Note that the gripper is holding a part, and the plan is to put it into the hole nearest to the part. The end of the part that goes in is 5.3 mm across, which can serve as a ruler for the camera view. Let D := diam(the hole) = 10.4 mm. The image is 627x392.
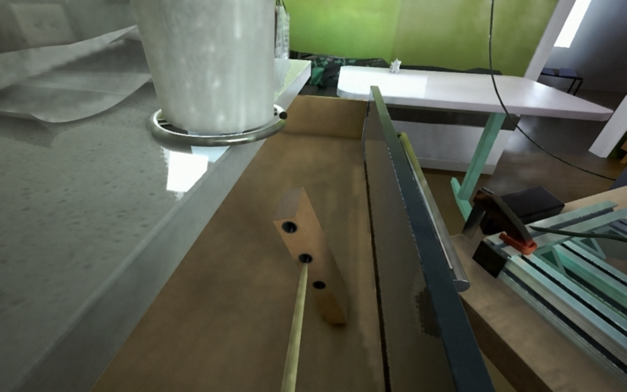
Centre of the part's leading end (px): (305, 263)
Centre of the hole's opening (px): (305, 258)
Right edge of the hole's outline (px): (311, 259)
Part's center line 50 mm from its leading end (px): (300, 303)
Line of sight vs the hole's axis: 48°
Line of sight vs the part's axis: 31°
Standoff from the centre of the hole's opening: 3.5 mm
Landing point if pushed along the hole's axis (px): (306, 260)
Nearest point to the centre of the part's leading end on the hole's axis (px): (305, 261)

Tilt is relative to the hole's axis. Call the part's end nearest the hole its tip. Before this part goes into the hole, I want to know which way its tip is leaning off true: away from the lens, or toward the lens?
Away from the lens

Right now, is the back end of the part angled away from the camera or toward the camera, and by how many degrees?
Toward the camera, 18 degrees
